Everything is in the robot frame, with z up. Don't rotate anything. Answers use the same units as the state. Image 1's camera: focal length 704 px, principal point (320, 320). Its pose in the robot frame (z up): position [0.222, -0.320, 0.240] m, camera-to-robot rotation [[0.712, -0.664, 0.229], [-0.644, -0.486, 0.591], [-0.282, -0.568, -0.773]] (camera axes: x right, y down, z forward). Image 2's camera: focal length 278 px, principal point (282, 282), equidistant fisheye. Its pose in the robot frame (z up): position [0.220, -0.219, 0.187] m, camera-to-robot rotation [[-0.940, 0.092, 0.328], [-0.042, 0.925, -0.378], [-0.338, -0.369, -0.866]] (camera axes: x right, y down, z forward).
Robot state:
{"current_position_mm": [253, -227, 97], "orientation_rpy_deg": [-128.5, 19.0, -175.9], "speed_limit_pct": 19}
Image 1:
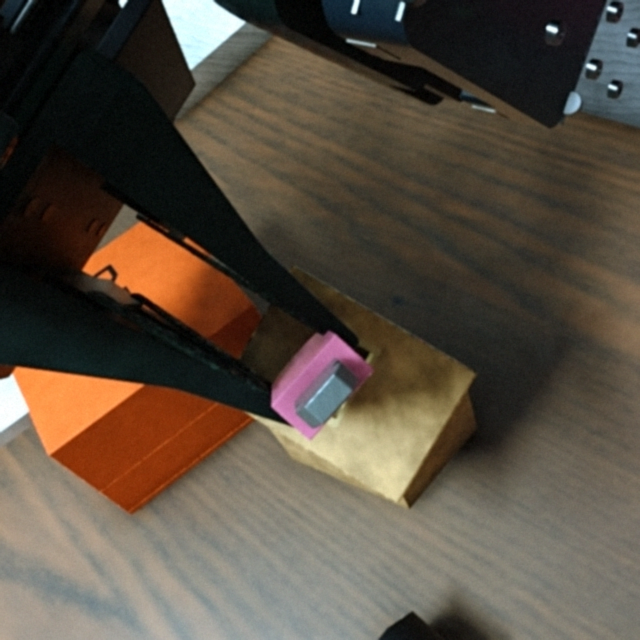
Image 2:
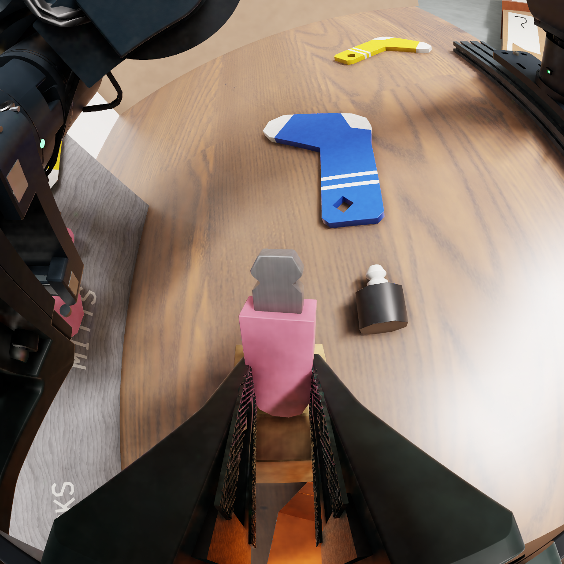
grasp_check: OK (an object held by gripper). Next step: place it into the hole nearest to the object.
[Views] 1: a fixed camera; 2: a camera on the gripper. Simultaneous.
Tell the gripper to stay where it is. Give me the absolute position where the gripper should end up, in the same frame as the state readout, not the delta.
[253, -227, 97]

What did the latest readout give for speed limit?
19%

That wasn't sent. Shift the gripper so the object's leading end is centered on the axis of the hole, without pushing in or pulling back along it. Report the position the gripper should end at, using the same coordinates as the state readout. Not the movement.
[255, -233, 93]
